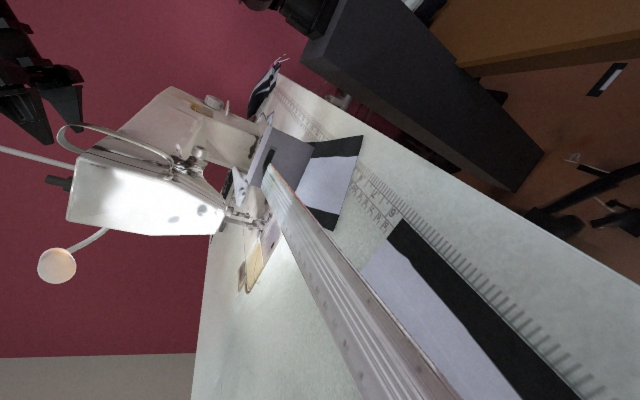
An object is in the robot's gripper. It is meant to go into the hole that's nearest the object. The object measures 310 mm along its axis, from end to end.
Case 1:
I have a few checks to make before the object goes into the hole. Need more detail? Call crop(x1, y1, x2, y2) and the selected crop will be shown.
crop(200, 130, 300, 230)
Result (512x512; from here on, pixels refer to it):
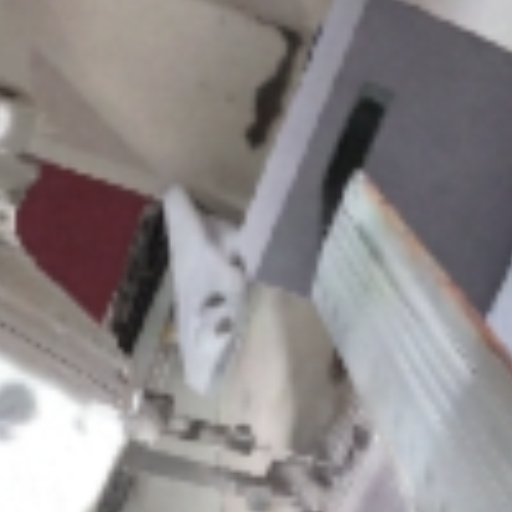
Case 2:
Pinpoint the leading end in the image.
(333,232)
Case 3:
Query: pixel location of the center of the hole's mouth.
(344,168)
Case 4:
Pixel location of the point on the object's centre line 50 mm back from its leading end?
(381,310)
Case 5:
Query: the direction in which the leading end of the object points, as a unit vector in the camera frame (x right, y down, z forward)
[-0.37, -0.37, 0.85]
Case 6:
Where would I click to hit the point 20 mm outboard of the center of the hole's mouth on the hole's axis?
(361,190)
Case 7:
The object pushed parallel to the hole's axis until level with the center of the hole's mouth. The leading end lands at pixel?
(315,202)
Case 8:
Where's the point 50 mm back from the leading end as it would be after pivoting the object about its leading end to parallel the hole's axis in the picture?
(383,312)
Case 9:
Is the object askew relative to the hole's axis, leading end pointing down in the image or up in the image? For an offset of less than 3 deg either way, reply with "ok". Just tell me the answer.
ok
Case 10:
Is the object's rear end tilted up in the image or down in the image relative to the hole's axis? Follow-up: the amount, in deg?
Up, 1 deg
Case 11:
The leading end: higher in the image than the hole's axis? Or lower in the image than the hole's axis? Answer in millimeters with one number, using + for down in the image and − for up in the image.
7
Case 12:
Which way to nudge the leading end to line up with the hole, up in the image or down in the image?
Up
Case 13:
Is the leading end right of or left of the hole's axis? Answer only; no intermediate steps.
Left
